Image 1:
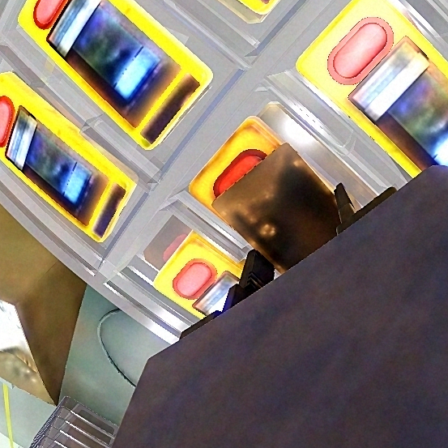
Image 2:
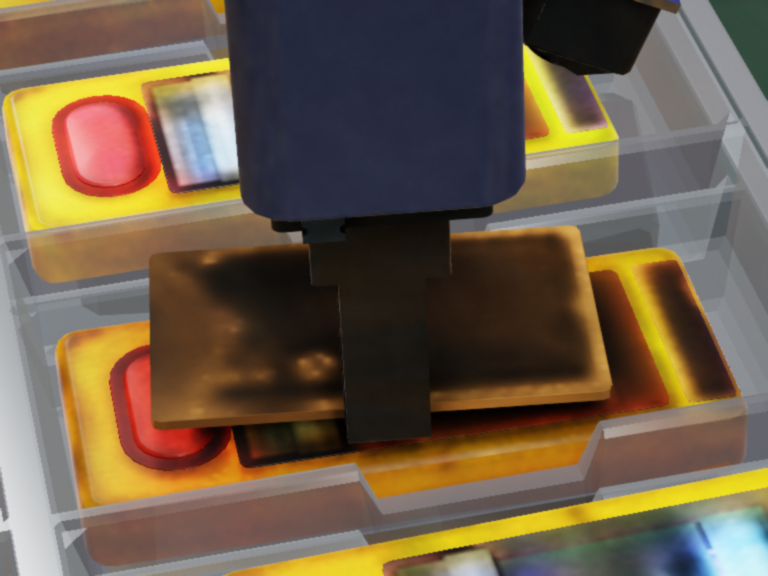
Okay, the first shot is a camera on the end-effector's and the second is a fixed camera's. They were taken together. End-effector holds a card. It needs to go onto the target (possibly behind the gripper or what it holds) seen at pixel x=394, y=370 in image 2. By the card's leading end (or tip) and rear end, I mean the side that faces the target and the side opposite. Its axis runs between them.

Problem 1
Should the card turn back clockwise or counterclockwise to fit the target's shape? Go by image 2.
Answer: counterclockwise

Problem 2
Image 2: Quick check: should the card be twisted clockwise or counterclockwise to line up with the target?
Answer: counterclockwise

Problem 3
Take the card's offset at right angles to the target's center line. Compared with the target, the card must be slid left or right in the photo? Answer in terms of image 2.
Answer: Right

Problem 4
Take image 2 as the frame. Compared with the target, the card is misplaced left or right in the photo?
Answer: Left

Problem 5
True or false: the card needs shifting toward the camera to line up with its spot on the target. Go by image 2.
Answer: True

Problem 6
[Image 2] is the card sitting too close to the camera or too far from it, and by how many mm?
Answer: too far from the camera, 3 mm
